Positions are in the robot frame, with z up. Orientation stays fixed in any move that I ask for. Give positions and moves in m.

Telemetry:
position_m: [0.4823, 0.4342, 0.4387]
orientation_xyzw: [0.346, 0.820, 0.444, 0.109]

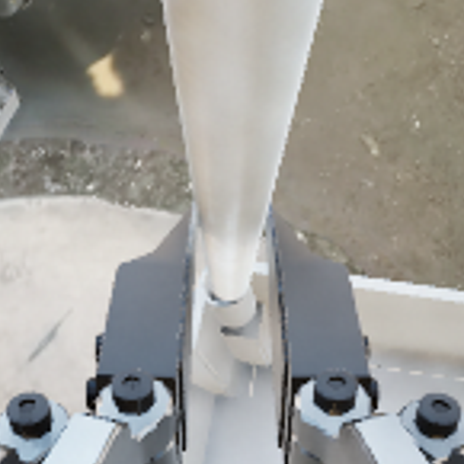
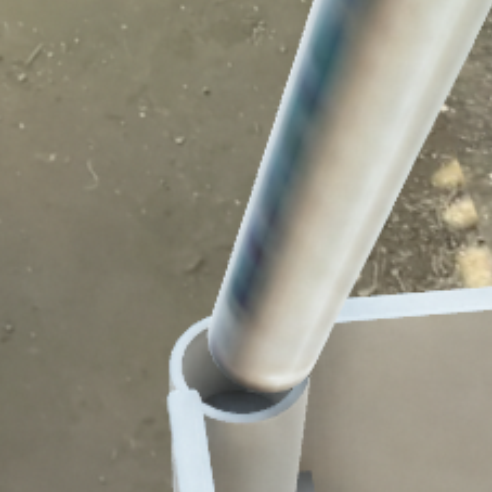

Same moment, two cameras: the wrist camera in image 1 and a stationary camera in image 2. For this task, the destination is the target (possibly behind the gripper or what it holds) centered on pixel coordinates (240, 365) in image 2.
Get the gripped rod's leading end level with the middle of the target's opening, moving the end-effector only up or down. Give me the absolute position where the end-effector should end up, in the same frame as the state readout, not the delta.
[0.4823, 0.4342, 0.4347]
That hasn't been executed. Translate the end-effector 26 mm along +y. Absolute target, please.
[0.4823, 0.4602, 0.4387]
